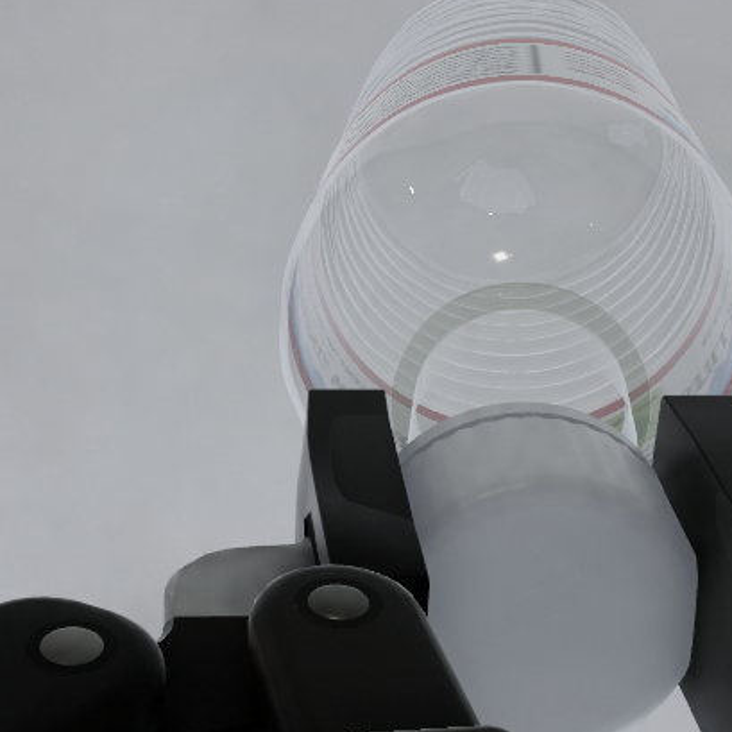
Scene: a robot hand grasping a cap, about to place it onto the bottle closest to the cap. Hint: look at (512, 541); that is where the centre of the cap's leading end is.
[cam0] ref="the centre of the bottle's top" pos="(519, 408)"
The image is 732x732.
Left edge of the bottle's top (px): (389, 412)
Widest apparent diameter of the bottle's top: 261 px
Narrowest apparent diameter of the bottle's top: 240 px
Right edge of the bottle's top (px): (653, 404)
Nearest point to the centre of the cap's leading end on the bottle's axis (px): (527, 570)
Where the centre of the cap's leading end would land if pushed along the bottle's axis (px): (507, 385)

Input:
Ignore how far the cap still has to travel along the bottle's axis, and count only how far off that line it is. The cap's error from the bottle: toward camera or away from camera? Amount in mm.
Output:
Toward camera, 2.9 mm.

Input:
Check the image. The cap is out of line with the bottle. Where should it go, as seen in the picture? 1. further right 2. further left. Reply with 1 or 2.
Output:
1

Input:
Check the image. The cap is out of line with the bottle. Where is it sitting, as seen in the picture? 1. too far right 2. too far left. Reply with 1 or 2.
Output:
2

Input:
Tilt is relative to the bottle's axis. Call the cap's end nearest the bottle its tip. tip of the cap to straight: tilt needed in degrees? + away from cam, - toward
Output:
+5.4°

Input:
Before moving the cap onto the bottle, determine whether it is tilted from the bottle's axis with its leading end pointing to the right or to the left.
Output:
Left

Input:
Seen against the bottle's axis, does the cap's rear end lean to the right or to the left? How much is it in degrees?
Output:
Right, 8.5 deg
